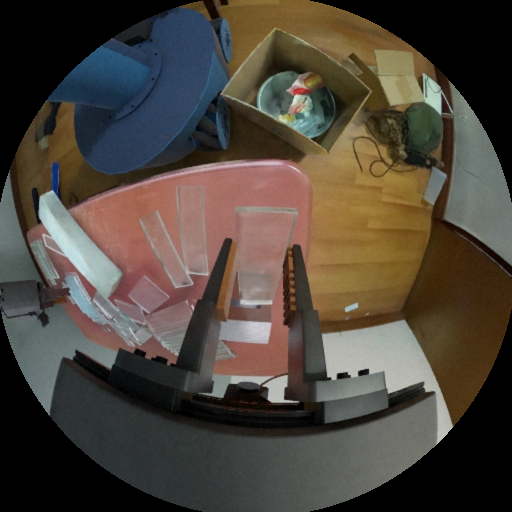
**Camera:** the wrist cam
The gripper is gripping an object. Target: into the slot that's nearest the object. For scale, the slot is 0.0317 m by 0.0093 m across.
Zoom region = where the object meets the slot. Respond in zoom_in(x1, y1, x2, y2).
zoom_in(160, 160, 350, 350)
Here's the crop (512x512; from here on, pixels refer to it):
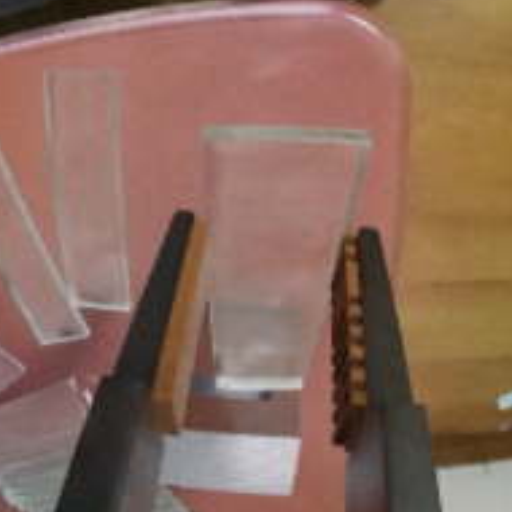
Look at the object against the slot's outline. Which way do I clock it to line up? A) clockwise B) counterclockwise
A
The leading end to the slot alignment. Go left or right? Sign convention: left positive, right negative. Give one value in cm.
+1.12
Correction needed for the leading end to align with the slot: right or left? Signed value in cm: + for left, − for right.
+1.12
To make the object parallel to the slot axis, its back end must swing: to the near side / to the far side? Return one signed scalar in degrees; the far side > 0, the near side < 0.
+21.5
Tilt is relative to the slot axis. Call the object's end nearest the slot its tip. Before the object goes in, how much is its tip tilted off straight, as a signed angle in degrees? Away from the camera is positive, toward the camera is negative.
+21.5°
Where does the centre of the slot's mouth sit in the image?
(222,386)
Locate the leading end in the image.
(259,383)
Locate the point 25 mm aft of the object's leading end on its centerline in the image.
(262,345)
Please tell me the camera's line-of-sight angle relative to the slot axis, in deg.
44.5°
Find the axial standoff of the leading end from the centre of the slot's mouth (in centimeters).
0.32 cm
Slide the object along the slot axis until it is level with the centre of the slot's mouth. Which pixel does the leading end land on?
(258,390)
